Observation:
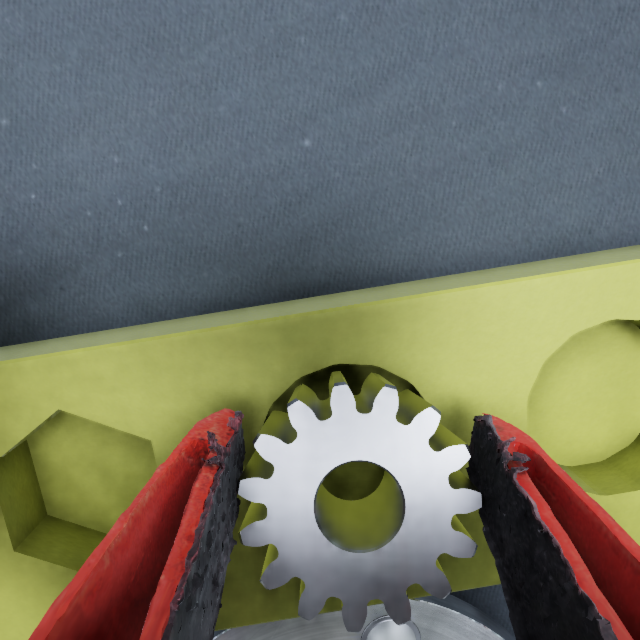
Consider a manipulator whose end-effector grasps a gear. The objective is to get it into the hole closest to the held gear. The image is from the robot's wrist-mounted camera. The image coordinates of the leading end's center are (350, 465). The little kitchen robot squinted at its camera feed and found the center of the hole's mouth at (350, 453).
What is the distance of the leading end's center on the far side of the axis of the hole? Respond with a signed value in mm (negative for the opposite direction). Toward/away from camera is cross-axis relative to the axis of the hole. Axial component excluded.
0.5

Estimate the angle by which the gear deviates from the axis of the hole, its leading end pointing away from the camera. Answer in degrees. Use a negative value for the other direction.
11

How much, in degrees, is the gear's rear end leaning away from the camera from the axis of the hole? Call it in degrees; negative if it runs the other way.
-11

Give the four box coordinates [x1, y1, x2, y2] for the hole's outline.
[258, 363, 442, 536]

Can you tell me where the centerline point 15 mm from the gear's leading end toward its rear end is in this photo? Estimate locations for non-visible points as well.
(355, 487)

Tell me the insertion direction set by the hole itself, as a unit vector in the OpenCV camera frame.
[-0.03, -0.17, 0.99]

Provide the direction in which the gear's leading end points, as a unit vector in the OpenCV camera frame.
[0.01, 0.03, 1.00]

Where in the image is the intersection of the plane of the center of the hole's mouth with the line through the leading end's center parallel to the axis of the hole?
(348, 455)
